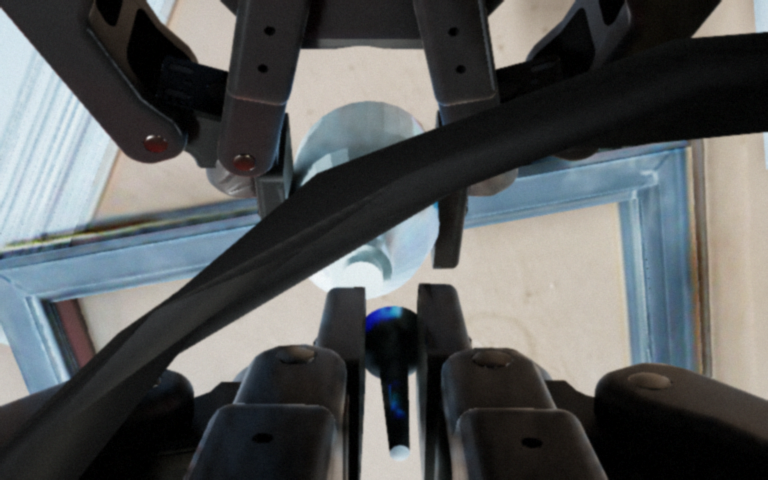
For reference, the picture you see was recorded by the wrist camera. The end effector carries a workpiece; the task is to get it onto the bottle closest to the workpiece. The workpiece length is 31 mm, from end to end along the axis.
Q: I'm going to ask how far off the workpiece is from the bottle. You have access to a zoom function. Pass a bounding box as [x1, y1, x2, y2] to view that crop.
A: [270, 140, 610, 480]
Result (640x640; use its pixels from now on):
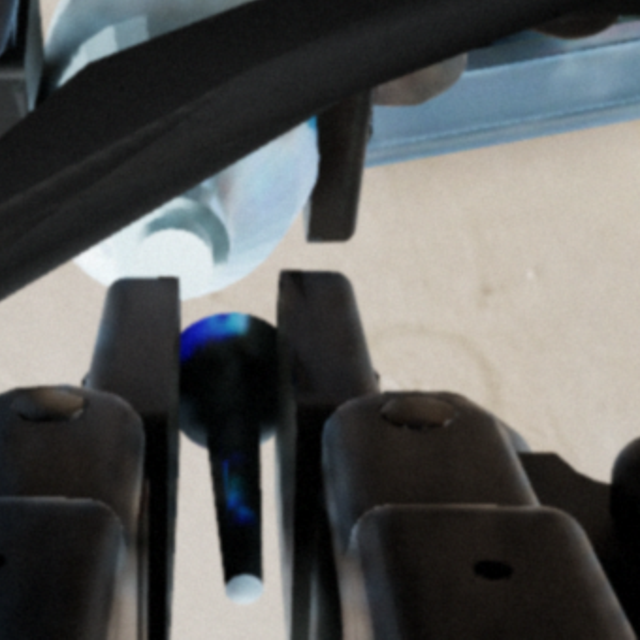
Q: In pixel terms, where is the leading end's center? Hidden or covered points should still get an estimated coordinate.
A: (228, 370)
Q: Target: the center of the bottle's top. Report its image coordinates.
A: (172, 266)
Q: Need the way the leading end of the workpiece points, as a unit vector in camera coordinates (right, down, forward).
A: [-0.04, -0.47, 0.88]
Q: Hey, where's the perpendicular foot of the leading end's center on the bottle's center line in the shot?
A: (173, 389)
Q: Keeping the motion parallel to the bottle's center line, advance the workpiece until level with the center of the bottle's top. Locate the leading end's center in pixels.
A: (220, 249)
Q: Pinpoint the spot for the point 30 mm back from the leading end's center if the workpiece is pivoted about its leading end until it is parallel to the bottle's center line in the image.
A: (241, 559)
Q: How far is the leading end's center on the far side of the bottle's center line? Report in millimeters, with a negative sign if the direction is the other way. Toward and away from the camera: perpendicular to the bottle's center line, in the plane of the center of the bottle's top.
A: -1.9
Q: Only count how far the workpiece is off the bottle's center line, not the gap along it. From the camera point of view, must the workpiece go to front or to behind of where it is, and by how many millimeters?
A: To behind, 1.9 mm
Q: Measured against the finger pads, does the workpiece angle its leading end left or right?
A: left
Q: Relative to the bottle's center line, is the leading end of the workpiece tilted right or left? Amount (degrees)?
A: left, 1 degree
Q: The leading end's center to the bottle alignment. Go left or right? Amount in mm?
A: left, 5.4 mm
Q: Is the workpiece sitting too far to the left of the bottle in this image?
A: No
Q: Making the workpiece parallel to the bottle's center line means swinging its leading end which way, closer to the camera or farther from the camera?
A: farther
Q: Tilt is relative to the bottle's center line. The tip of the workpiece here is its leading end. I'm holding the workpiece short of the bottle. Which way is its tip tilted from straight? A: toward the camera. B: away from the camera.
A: A
